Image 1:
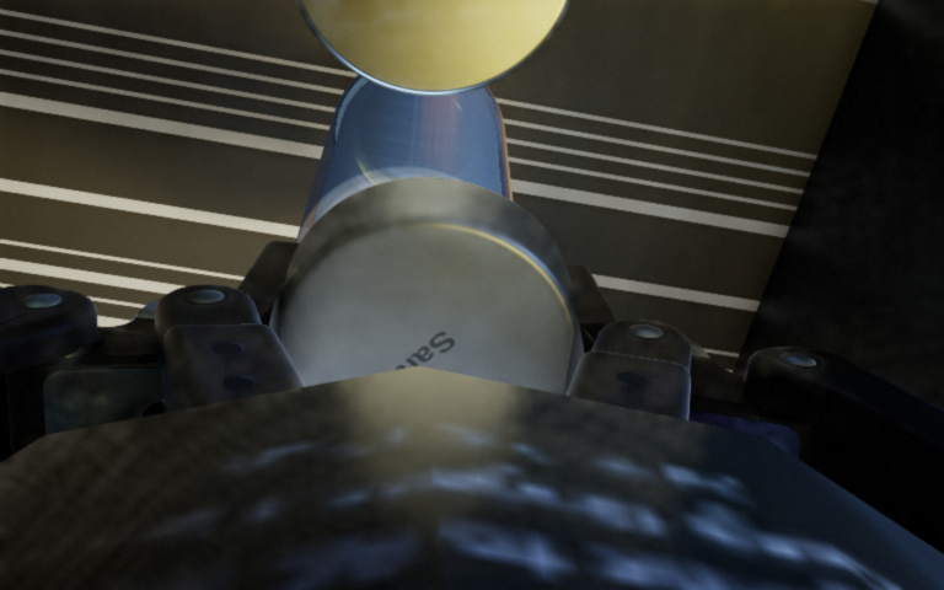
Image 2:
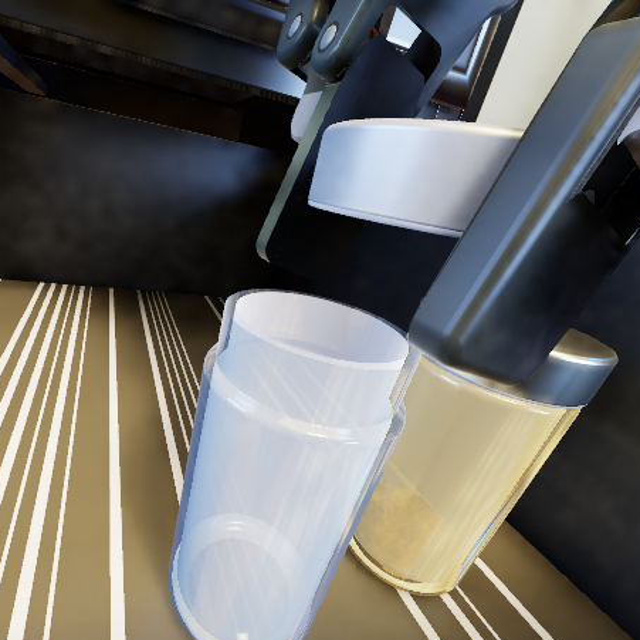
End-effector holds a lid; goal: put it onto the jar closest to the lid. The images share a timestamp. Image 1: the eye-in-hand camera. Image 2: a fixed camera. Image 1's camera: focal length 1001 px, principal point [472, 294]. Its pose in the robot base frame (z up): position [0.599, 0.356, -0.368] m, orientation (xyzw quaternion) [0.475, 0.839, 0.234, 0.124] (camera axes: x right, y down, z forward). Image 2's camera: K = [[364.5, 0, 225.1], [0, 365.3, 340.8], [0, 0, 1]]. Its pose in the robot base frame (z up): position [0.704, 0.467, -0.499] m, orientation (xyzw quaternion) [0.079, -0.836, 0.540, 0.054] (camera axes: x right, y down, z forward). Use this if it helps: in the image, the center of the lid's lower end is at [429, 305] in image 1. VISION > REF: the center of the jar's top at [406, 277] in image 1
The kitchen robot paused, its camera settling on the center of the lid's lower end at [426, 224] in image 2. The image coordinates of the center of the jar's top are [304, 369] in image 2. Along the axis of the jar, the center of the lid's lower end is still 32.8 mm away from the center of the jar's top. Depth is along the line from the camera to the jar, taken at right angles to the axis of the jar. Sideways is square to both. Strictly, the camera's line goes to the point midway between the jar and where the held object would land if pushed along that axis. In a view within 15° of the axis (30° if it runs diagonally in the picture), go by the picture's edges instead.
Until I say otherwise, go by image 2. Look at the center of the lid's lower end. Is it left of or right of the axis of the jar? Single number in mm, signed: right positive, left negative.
13

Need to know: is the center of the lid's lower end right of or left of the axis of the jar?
right

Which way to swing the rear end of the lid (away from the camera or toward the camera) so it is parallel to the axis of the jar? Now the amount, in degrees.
away, 1°

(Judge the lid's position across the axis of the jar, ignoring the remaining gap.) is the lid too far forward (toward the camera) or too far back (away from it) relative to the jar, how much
too far back, 7 mm
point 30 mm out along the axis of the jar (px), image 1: [398, 367]
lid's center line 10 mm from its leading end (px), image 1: [427, 342]
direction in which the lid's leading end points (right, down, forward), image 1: [-0.01, -0.53, 0.85]
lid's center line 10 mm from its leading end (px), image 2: [447, 165]
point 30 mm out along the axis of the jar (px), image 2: [348, 226]
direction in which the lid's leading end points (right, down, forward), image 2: [-0.15, 0.90, 0.42]
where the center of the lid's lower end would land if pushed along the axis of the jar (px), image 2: [366, 376]
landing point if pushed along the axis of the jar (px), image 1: [433, 212]

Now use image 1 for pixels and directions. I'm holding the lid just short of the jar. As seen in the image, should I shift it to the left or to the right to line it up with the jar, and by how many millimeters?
To the left, 4 mm

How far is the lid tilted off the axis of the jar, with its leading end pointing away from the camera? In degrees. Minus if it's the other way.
-1
